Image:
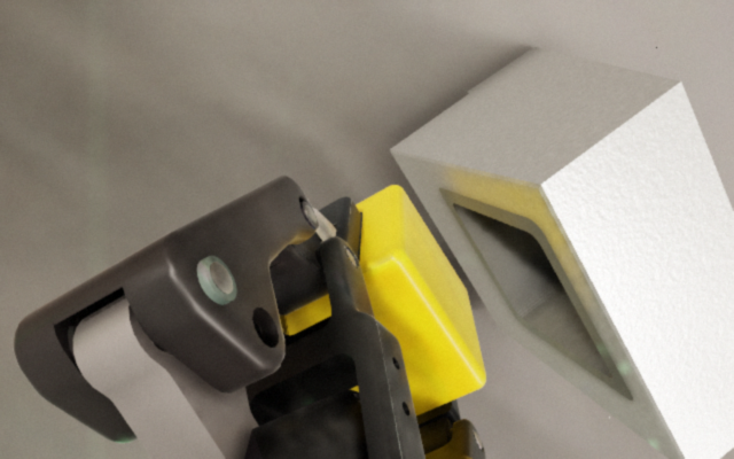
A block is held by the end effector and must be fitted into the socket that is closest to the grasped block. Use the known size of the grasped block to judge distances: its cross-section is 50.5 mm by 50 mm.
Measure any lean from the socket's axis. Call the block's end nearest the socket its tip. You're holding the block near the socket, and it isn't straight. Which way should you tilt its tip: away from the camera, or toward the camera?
away
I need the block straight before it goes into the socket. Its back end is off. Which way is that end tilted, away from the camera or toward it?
Away from the camera.
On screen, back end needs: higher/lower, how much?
Lower, 11°
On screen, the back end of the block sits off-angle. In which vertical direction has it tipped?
Up
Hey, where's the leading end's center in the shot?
(441, 274)
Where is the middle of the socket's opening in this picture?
(525, 283)
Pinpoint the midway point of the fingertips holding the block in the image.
(370, 288)
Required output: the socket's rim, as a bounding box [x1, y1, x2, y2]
[450, 201, 615, 382]
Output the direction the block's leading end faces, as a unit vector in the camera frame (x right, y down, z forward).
[0.85, -0.46, -0.26]
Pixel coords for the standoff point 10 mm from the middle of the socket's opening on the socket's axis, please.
(499, 302)
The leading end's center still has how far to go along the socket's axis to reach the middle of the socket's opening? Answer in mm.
19.6 mm
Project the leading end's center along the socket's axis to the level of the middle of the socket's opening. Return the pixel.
(493, 236)
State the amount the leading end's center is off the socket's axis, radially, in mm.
17.4
